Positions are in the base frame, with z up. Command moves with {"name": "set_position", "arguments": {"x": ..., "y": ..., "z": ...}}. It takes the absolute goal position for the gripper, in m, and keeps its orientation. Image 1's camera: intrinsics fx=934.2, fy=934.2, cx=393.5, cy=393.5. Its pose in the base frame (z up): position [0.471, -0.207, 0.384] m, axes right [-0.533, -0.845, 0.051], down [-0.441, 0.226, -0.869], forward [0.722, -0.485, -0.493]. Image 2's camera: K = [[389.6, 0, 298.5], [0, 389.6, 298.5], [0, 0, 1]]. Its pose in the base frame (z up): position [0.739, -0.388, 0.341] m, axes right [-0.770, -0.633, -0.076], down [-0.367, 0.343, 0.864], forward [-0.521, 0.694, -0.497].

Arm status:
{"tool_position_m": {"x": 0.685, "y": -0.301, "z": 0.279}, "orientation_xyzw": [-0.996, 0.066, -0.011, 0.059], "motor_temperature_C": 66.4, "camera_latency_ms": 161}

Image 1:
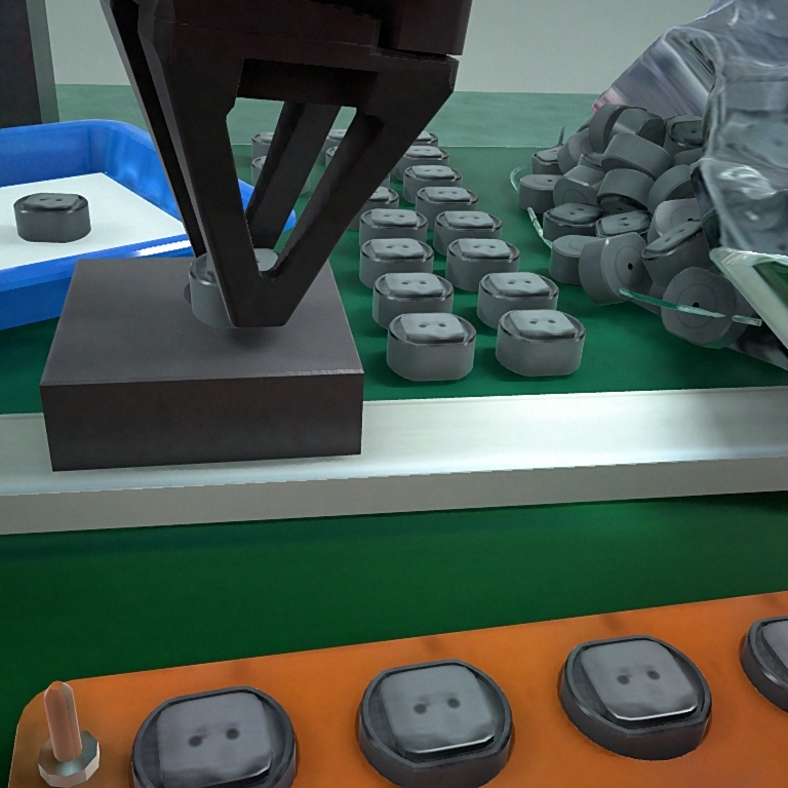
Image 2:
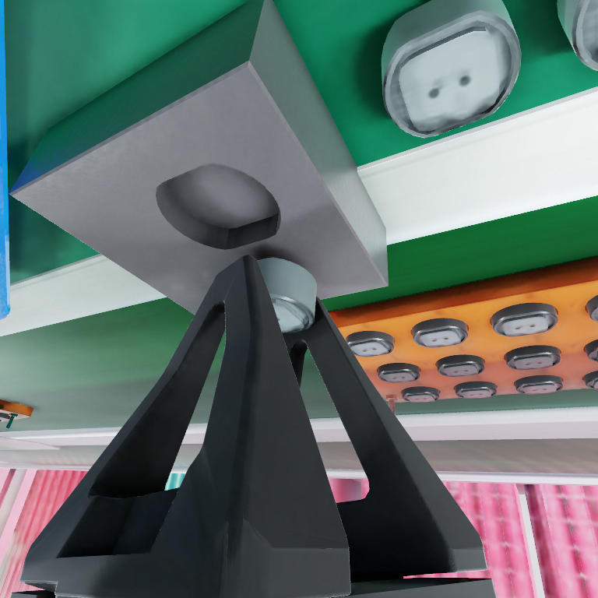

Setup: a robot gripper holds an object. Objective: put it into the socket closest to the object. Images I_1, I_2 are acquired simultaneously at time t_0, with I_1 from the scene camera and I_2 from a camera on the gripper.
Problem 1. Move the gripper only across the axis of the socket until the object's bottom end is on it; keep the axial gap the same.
{"name": "set_position", "arguments": {"x": 0.710, "y": -0.310, "z": 0.279}}
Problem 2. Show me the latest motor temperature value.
66.4 C
